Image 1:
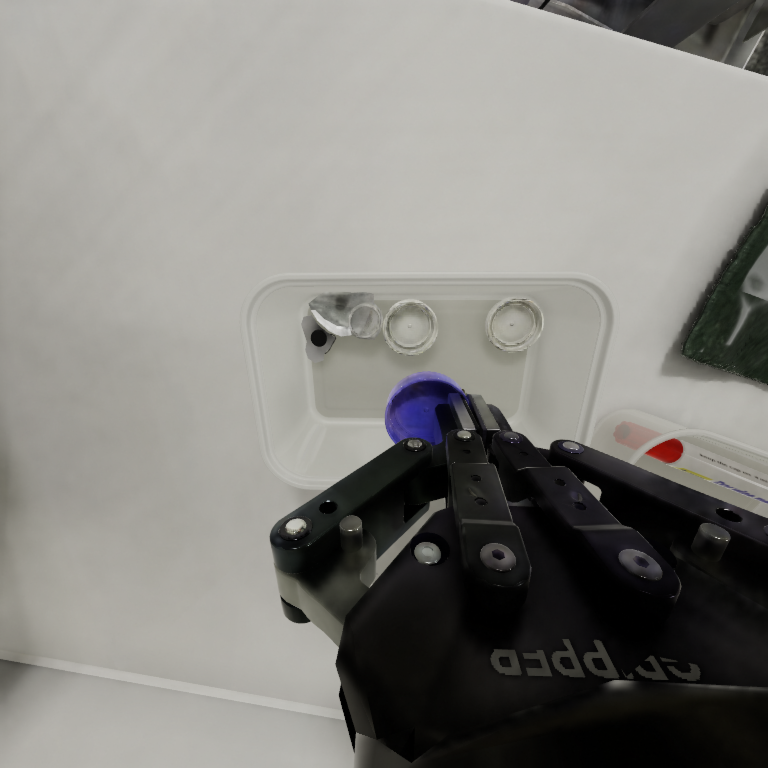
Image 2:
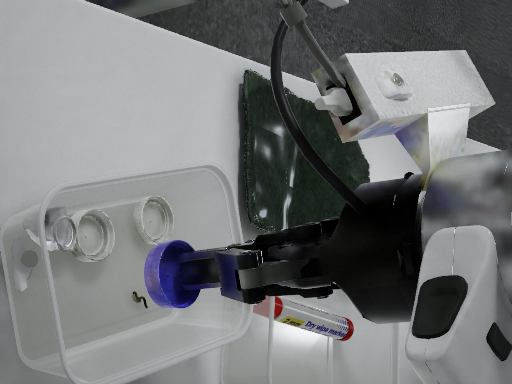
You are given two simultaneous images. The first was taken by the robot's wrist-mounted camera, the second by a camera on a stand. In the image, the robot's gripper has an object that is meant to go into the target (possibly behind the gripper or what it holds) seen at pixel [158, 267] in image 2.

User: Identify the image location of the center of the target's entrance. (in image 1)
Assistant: (423, 396)
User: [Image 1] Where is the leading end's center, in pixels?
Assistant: (426, 408)
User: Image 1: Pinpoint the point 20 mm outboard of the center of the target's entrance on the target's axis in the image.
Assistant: (426, 414)
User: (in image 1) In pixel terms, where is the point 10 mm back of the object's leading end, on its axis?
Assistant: (427, 418)
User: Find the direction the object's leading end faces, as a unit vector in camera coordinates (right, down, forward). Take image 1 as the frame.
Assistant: [0.03, -0.37, 0.93]
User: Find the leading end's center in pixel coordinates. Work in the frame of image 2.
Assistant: (166, 275)
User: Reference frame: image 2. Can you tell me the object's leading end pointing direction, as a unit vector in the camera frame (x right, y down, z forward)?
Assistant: [-0.80, 0.12, 0.59]
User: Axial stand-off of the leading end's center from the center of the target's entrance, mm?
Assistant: 3.5 mm
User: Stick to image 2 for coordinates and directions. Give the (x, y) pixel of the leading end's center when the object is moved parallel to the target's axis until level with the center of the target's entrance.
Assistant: (161, 275)
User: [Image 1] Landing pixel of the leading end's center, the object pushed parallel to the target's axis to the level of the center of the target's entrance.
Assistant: (425, 405)
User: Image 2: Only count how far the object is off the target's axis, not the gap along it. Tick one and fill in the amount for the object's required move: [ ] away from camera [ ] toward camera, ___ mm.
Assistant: Toward camera, 1.9 mm
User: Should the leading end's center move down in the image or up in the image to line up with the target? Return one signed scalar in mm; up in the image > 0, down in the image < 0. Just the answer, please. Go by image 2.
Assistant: 5.0
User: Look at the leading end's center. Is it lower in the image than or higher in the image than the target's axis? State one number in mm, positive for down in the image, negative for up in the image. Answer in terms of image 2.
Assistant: 5.0
